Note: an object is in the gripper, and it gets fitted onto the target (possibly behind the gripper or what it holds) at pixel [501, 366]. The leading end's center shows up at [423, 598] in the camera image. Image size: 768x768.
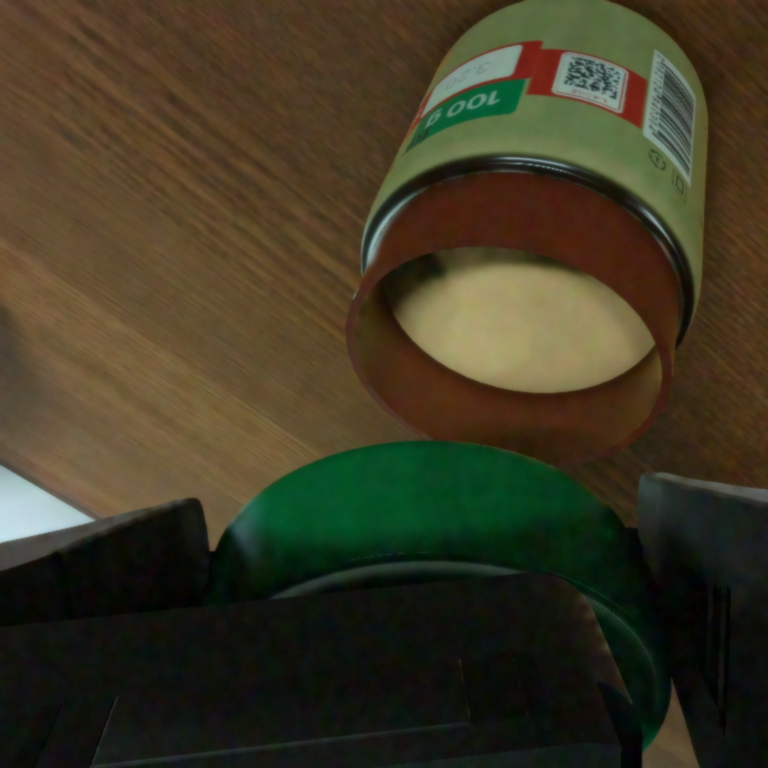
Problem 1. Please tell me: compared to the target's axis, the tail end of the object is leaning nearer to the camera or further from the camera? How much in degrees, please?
13° nearer
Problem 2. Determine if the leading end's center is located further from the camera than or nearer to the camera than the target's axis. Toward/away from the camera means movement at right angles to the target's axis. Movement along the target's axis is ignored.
further
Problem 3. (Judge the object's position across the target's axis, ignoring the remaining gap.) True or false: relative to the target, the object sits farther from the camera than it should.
True
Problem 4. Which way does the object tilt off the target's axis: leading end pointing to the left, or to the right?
left
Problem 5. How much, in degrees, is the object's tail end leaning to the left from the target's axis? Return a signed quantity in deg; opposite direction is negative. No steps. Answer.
-13
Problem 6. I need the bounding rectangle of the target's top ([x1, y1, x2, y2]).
[345, 238, 671, 468]
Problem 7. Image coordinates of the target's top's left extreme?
[344, 326]
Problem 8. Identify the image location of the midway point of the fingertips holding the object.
[416, 523]
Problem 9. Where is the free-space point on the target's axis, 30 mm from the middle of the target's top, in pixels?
[467, 501]
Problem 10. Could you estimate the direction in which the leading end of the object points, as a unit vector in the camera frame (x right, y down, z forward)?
[0.01, -0.62, 0.78]
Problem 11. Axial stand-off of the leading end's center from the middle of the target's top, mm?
45.2 mm
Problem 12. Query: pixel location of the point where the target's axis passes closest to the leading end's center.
[446, 583]
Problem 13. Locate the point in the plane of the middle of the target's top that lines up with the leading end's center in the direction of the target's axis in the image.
[481, 385]
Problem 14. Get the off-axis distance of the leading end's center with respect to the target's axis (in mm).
7.1
